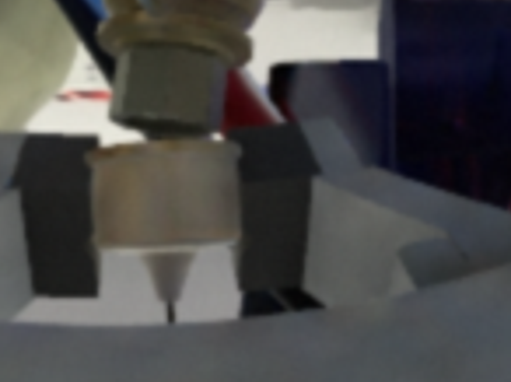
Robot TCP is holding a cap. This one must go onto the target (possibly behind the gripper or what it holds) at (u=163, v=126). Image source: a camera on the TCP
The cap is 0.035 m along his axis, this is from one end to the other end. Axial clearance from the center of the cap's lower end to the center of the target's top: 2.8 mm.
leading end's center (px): [163, 154]
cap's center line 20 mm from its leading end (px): [169, 307]
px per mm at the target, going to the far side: 1.6
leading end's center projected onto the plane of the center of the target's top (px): [166, 133]
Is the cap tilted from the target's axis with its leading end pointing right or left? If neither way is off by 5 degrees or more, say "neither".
left
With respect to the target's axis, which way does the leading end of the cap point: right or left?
left
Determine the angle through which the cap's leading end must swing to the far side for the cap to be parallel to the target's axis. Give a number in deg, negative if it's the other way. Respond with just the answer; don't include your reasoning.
-1
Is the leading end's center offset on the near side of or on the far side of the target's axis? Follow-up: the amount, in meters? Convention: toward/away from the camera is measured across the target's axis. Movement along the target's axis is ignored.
Can't tell exactly from this view: somewhere between 0.002 m to the near side and 0.008 m to the far side. I'd look again from closer, or from another side.
